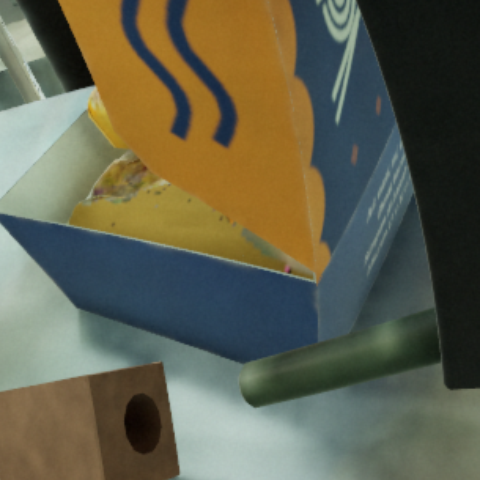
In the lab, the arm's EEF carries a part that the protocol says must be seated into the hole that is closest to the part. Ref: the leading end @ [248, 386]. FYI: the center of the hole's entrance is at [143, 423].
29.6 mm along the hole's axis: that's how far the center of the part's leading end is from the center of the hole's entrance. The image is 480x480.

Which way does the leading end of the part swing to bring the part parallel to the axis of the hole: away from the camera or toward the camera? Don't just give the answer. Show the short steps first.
If it were straight, the part would be seen about 62° from end-on
It's seen about 60° from end-on
Its back end leans 62 - 60 = 2° toward the camera, so its leading end points away from the camera
Final answer: toward
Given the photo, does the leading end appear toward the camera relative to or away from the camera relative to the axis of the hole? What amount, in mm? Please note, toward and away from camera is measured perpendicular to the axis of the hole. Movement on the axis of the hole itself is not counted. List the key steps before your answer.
Leading end at [248, 386], hole at [143, 423]
Gap along the axis ≈ 29.6 mm
Pushed straight in, it lands at [124, 405]
Its miss has a component of 16.6 px toward the camera
Scale that way ≈ 2.91 px/mm
Offset = 16.6 / 2.91 = 5.7 mm
Final answer: 5.7 mm toward
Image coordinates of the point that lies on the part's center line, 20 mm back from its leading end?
[345, 360]
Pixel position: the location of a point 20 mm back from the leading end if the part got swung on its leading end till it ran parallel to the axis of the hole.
[348, 368]
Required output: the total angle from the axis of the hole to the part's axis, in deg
4
